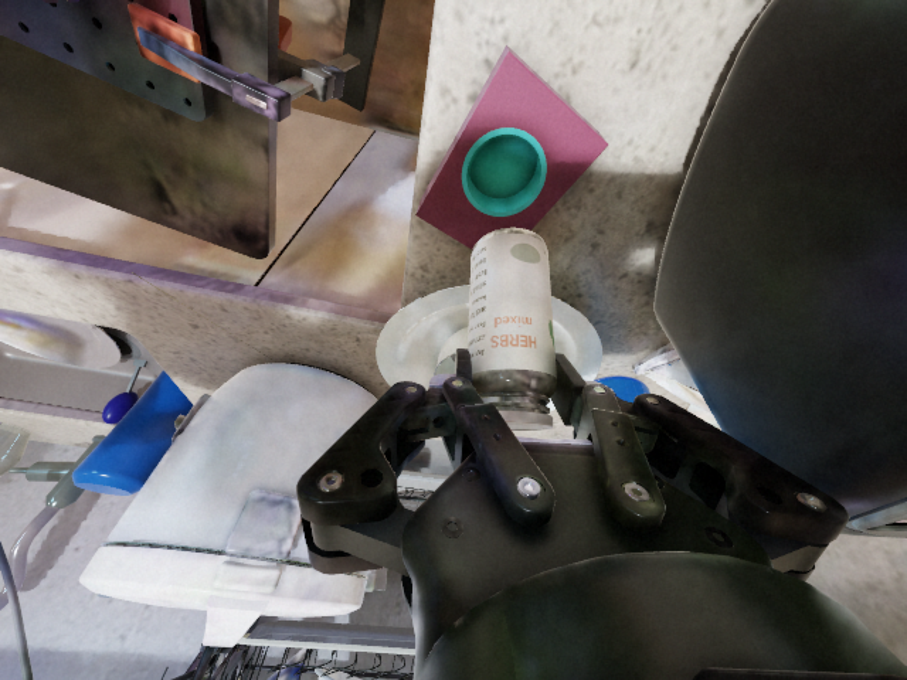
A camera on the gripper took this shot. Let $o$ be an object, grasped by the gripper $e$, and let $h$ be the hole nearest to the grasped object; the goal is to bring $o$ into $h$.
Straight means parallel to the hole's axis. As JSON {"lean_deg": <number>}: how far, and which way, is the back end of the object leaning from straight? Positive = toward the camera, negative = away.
{"lean_deg": -20}

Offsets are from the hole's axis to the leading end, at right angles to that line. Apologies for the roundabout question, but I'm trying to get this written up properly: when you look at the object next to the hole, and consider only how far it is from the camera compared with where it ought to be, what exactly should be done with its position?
Move it closer to the camera

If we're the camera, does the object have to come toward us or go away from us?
toward us

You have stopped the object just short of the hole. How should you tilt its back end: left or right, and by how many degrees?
Right, 3°
